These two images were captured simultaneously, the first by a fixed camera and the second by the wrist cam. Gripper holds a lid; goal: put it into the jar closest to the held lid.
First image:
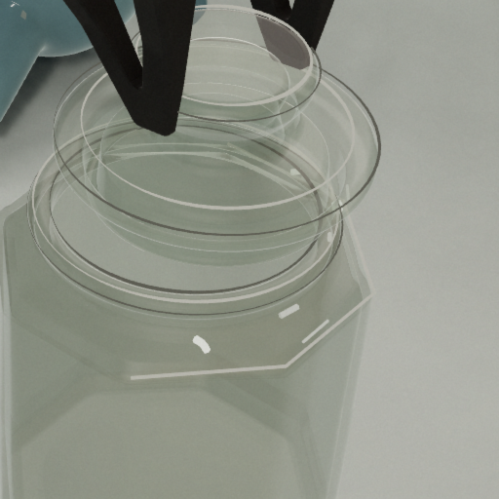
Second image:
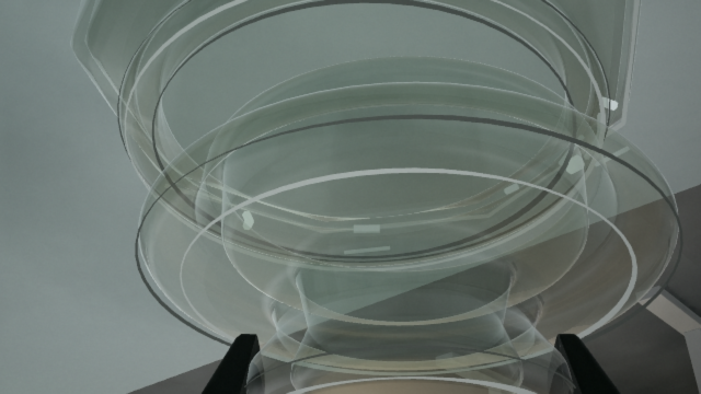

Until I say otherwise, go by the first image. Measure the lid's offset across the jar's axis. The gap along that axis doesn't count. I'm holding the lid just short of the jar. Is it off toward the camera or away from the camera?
It's off away from the camera.
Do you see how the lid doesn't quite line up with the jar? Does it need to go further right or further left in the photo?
It needs to go further left.
